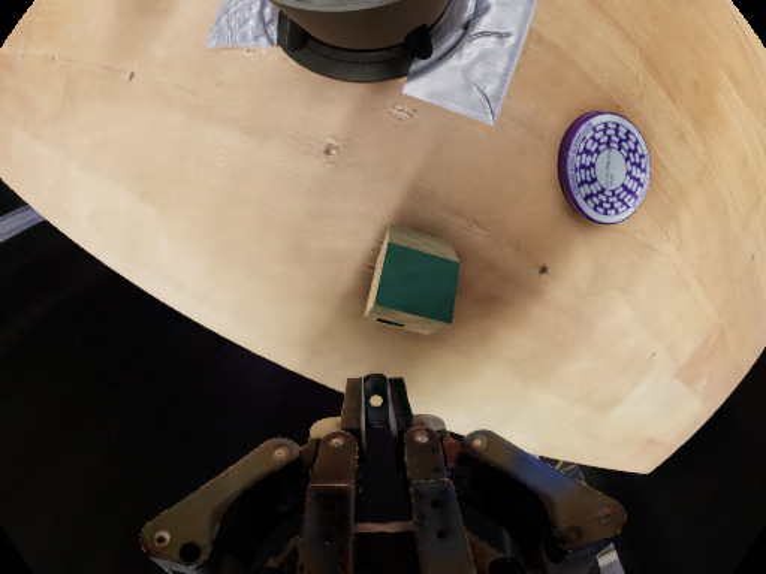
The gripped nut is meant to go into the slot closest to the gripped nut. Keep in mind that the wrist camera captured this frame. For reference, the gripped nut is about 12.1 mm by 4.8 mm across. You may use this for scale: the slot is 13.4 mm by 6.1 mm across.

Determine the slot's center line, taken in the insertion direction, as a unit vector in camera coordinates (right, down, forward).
[0.20, -0.92, 0.33]
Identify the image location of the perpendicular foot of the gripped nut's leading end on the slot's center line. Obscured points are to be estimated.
(379, 374)
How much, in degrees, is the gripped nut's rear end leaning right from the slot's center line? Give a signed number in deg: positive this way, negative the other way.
14.7
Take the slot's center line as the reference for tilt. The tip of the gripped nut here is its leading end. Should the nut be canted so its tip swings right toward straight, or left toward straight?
Right
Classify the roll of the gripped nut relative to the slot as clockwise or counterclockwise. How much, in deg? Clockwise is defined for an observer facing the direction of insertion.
Can't tell exactly from this view: probably between 8.0 degrees clockwise and 20.0 degrees counterclockwise. A closer look or another angle would help.
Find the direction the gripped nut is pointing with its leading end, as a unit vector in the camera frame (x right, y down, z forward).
[-0.05, -0.95, 0.32]
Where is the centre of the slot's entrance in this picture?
(390, 323)
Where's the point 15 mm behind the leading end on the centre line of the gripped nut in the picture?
(376, 405)
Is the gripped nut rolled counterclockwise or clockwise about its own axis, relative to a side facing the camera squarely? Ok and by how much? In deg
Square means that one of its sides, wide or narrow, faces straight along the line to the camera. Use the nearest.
Hard to tell from this view: probably between 12.0 degrees clockwise and 16.0 degrees counterclockwise. I'd look again from closer, or from another side.
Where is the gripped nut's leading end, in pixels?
(375, 373)
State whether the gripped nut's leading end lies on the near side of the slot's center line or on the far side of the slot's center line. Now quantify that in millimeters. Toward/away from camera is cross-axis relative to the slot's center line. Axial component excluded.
Unclear from this view: probably between 1.0 mm to the near side and 12.0 mm to the far side. I'd look again from closer, or from another side.
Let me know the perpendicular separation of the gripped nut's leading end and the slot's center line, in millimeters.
3.2
